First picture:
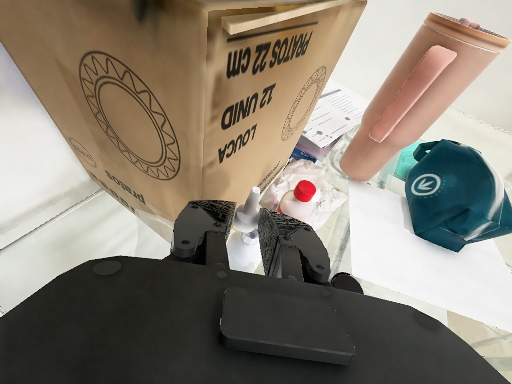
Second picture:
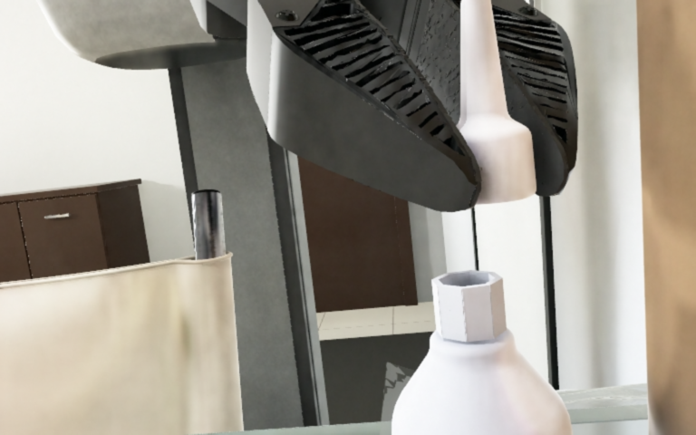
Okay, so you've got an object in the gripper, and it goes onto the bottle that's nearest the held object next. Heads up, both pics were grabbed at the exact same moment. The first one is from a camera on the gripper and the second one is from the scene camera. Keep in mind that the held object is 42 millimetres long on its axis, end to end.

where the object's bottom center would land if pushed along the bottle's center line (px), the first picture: x=241, y=231
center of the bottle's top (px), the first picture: x=252, y=231
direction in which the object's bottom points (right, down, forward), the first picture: [-0.21, 0.62, 0.75]
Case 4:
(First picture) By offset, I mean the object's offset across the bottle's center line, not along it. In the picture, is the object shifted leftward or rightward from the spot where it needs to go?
It's shifted leftward.
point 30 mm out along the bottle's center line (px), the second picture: x=454, y=136
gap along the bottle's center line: 16 mm
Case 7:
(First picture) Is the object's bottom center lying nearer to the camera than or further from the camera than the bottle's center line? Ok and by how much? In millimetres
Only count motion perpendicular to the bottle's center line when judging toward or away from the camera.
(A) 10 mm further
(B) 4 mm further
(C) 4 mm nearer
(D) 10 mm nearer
C
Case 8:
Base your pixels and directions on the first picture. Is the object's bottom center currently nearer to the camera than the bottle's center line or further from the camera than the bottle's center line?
nearer
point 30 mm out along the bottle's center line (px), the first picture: x=260, y=212
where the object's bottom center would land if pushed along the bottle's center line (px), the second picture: x=495, y=269
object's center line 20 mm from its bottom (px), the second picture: x=482, y=105
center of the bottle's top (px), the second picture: x=466, y=278
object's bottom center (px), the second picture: x=489, y=198
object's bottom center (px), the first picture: x=245, y=222
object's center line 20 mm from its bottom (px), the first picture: x=249, y=208
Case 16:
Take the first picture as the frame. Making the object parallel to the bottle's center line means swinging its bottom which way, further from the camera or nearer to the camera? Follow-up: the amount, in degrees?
1° further
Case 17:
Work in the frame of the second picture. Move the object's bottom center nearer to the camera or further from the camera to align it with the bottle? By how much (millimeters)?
7 mm nearer
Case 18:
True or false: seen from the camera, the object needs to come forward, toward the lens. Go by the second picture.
True
